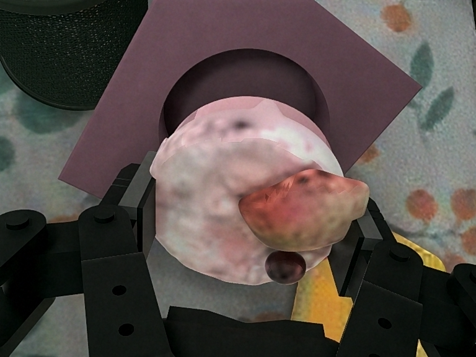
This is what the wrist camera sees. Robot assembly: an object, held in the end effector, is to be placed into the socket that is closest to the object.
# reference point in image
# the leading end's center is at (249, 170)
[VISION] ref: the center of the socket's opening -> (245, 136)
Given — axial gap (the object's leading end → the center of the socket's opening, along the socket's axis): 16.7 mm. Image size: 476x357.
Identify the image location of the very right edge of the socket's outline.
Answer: (329, 117)
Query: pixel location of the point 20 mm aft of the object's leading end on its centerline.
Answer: (244, 205)
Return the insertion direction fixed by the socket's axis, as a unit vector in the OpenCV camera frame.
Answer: [-0.08, -0.50, 0.86]
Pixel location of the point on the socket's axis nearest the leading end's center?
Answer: (249, 155)
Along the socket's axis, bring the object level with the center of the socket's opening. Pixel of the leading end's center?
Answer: (245, 150)
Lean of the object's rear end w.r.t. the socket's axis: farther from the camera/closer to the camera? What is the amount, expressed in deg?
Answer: 6° farther
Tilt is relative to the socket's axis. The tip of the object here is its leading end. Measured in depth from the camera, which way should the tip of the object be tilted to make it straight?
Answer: Away from the camera
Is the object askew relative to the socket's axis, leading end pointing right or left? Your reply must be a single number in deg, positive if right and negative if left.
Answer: 11
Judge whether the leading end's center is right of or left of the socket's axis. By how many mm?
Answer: 1.3 mm left
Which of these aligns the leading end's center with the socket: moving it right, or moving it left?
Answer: Right
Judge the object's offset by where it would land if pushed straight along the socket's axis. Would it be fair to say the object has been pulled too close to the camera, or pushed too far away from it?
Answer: pushed
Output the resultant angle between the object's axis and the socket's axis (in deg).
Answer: 13
